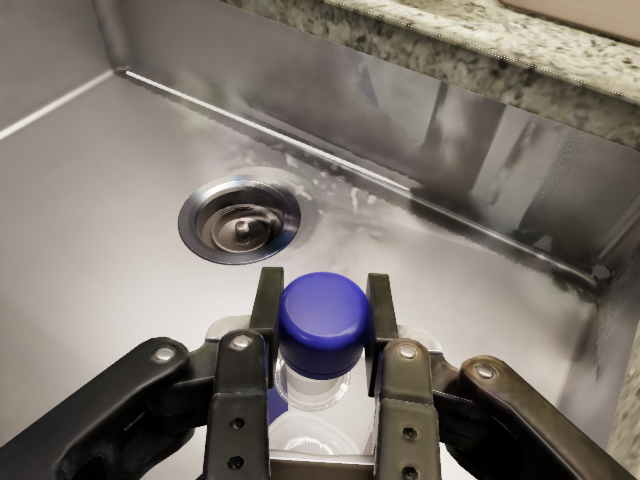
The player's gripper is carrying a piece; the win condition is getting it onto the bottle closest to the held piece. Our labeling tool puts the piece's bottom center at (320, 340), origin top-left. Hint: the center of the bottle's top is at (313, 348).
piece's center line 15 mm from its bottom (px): (323, 316)
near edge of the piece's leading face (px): (319, 380)
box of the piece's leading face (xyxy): [278, 305, 363, 380]
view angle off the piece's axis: 30.9 degrees
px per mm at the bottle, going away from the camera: 2.5
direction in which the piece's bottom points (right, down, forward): [-0.05, 0.68, 0.73]
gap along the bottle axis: 7 mm
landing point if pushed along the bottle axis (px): (320, 349)
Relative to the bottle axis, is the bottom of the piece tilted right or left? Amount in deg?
0.9 degrees left
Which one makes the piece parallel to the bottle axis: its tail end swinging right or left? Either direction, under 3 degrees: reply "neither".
neither
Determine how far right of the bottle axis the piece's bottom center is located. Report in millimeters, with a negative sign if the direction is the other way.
2
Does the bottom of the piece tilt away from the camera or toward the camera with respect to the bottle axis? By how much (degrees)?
3.4 degrees toward
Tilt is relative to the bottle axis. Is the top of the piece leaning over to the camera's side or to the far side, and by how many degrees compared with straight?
To the far side, 3.4 degrees.
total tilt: 3.5 degrees
